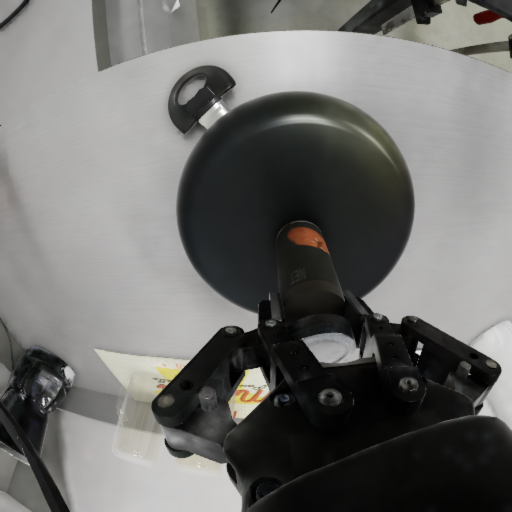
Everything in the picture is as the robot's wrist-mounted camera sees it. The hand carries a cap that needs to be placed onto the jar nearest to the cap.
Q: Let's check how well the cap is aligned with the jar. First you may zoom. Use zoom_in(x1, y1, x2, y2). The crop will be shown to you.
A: zoom_in(260, 250, 380, 370)
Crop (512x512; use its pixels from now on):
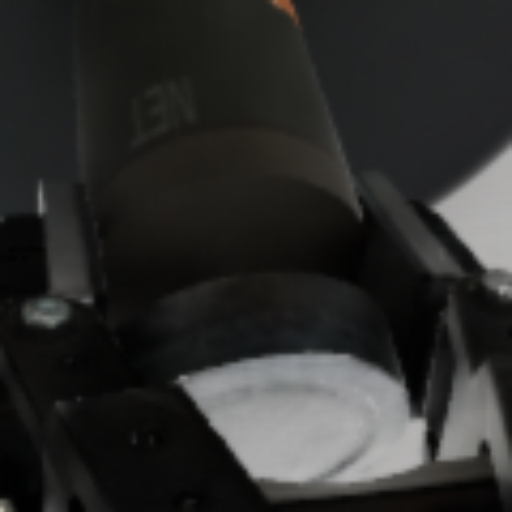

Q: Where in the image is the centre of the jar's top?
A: (231, 285)

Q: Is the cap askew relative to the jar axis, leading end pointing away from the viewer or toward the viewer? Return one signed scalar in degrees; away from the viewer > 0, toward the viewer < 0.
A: -7

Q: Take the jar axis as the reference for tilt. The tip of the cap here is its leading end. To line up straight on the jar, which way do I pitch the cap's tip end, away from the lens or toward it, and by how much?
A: Away from the lens, 7°

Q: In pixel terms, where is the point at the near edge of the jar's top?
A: (211, 177)

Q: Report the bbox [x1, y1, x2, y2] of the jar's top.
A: [85, 176, 373, 377]

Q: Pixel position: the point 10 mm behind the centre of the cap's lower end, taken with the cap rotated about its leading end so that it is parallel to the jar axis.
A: (249, 425)

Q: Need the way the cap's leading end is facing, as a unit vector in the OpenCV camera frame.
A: [-0.02, -0.64, 0.77]

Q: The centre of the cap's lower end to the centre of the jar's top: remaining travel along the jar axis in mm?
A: 11.6 mm

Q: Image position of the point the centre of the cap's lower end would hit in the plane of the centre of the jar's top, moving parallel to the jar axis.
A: (228, 302)

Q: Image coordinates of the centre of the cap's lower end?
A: (239, 365)

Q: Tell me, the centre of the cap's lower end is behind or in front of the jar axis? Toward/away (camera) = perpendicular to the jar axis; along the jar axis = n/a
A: Behind

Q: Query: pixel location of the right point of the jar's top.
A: (374, 254)
